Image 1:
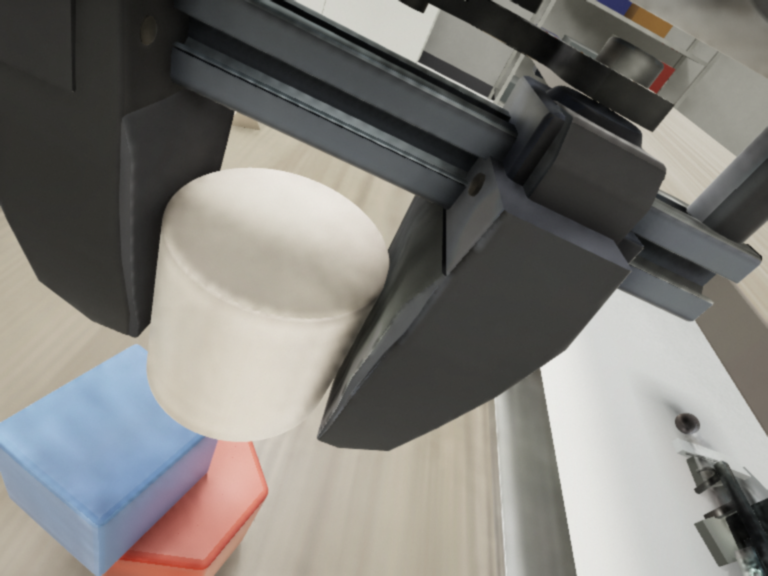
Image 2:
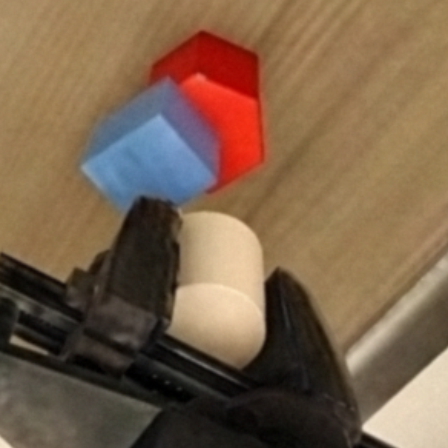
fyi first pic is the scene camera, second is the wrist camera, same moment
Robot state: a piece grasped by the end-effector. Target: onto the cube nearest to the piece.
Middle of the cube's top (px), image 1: [119, 420]
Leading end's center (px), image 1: [244, 361]
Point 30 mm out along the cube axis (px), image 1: [122, 324]
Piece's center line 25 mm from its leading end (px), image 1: [279, 254]
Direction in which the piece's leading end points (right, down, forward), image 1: [-0.39, 0.68, 0.62]
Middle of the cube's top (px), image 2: [148, 175]
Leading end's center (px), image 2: [205, 257]
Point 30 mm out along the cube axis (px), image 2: [136, 233]
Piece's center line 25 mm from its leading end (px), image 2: [201, 321]
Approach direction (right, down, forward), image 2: [0.07, -0.49, 0.87]
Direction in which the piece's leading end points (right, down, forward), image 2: [0.07, -0.51, 0.86]
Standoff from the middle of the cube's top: 28.5 mm
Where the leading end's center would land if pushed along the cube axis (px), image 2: [209, 200]
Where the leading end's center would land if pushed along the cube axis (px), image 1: [219, 440]
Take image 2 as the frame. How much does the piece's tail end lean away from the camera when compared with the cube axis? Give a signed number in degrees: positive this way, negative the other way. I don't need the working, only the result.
0.9
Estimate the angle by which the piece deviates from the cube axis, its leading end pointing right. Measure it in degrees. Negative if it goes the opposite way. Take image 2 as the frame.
0.1
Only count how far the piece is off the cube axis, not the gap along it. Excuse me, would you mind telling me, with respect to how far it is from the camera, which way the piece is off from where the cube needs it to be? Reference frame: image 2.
Too far from the camera
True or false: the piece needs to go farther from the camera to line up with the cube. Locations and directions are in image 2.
False
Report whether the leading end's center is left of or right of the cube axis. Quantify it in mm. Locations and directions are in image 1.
Right, 19.2 mm
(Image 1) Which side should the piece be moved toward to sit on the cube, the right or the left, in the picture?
left
